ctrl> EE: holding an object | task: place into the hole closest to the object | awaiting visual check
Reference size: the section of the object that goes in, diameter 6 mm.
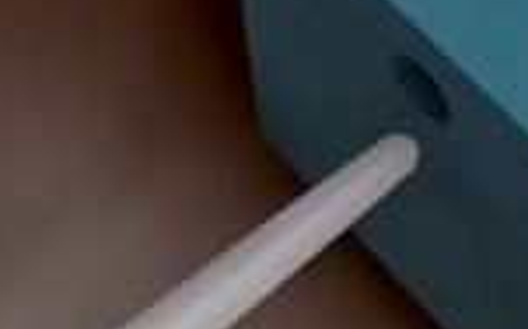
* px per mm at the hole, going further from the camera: 3.4
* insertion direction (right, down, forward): [0.80, -0.59, -0.01]
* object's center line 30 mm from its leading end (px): (185, 320)

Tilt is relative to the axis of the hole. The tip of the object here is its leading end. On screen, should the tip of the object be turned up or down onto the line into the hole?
down
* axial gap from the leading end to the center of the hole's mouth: 2 mm
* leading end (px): (410, 144)
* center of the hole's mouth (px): (420, 88)
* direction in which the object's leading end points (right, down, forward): [0.79, -0.61, 0.08]

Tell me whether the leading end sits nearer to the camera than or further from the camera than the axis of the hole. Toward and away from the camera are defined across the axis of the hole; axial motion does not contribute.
further

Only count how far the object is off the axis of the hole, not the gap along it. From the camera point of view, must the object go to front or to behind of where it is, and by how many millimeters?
To front, 6 mm

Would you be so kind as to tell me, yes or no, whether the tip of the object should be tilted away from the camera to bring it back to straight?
No
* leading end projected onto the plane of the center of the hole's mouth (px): (429, 130)
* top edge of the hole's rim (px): (393, 53)
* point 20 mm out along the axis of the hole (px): (259, 207)
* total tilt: 5°
